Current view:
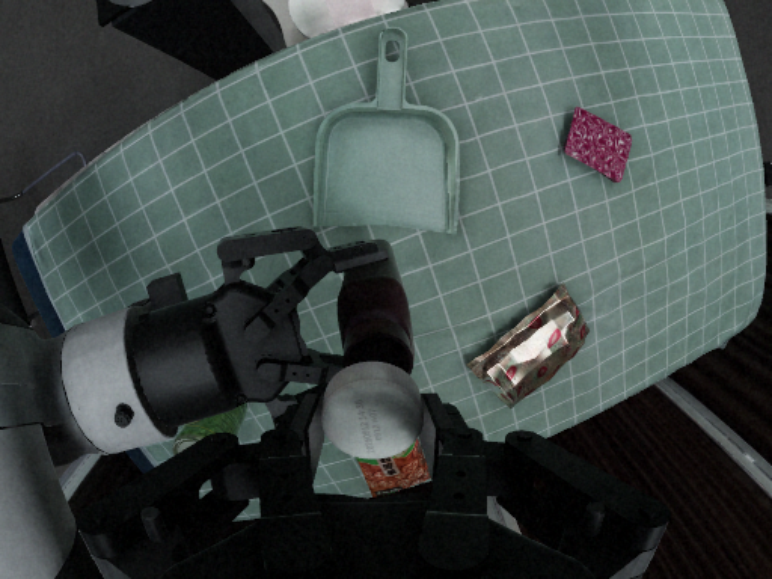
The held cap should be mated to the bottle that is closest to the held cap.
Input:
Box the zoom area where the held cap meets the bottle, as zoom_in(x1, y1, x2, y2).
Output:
zoom_in(280, 300, 450, 470)
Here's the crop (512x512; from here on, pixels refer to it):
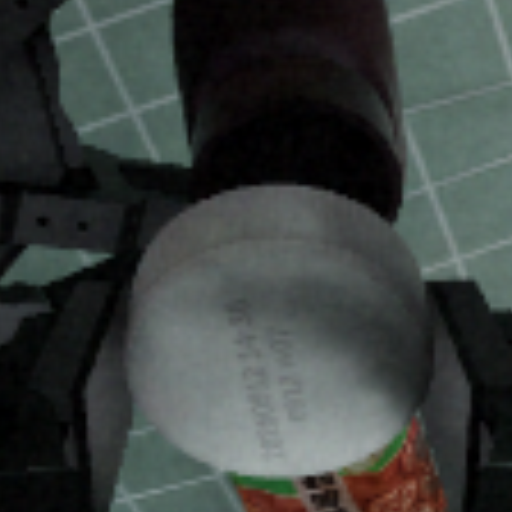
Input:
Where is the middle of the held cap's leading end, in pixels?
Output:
(278, 306)
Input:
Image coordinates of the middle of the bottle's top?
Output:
(296, 193)
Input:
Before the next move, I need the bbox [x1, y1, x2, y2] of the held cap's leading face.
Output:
[132, 182, 425, 412]
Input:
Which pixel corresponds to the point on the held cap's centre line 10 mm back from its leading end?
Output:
(278, 349)
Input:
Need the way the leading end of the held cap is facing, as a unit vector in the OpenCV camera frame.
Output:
[-0.03, -0.33, 0.94]
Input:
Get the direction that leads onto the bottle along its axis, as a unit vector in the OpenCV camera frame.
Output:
[-0.05, -0.32, 0.95]
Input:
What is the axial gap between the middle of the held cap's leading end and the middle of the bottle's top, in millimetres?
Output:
26.6
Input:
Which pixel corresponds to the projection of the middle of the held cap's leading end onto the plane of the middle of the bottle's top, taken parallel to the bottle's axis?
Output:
(275, 211)
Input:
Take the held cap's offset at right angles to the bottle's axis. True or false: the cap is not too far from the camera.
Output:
False
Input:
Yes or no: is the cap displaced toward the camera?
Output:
No
